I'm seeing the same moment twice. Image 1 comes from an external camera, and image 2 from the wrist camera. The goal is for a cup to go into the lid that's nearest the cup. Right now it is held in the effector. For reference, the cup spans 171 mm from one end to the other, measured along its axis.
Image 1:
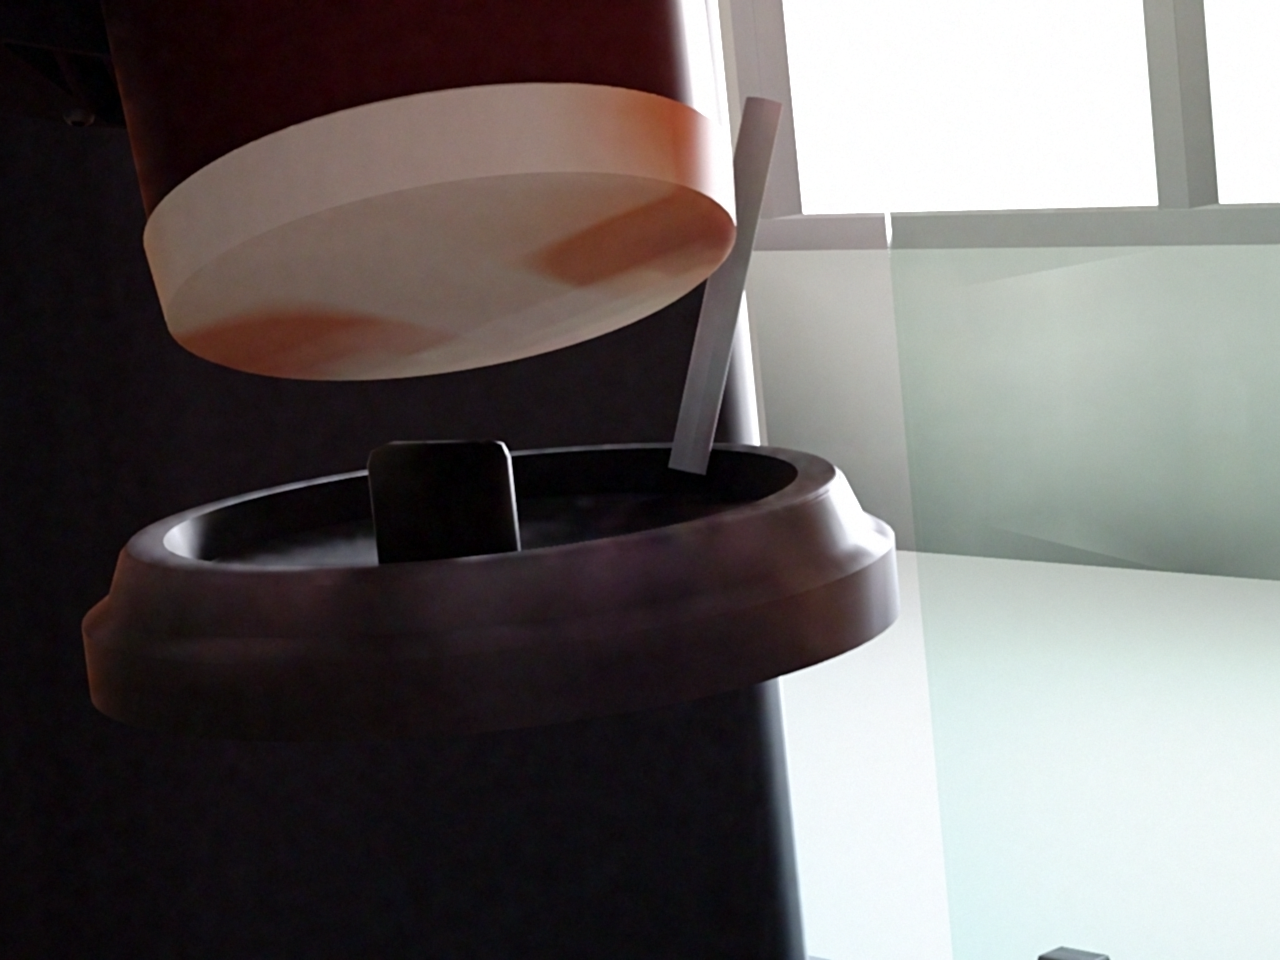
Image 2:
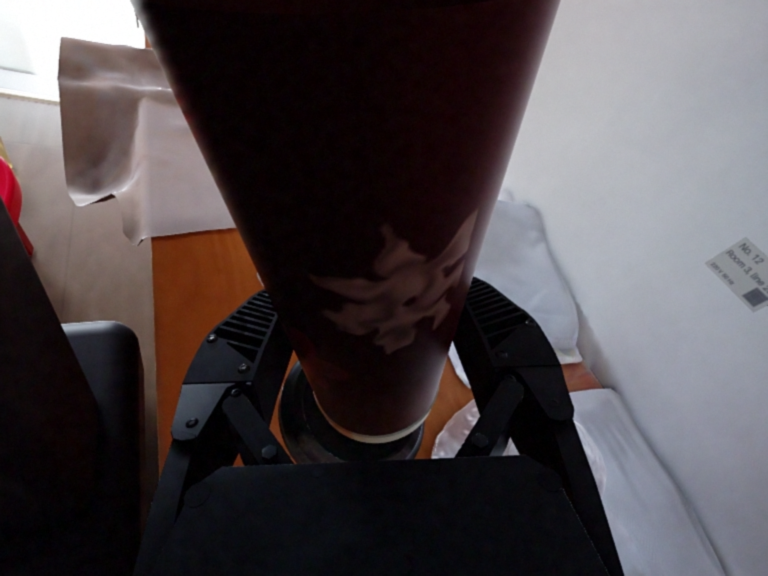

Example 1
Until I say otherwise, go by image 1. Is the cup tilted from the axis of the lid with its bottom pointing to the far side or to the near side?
Near side
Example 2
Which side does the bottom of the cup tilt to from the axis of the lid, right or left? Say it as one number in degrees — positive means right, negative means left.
3
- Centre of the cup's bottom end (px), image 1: (454, 288)
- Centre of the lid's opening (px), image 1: (481, 502)
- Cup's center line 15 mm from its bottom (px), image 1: (433, 163)
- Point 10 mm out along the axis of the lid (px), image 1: (472, 414)
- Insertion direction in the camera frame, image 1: [0.10, 0.98, 0.15]
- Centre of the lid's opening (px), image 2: (361, 400)
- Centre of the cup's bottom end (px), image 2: (376, 384)
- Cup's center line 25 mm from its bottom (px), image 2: (374, 358)
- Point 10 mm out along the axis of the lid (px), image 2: (367, 393)
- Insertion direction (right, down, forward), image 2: [-0.38, 0.59, 0.71]
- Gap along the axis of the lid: 24.2 mm
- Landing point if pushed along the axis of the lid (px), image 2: (361, 400)
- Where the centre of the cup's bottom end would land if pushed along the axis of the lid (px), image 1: (478, 502)
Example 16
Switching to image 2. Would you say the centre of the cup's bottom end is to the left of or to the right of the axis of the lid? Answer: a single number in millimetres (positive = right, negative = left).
-0.2
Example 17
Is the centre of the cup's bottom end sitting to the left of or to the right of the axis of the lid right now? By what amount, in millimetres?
0.2 mm left
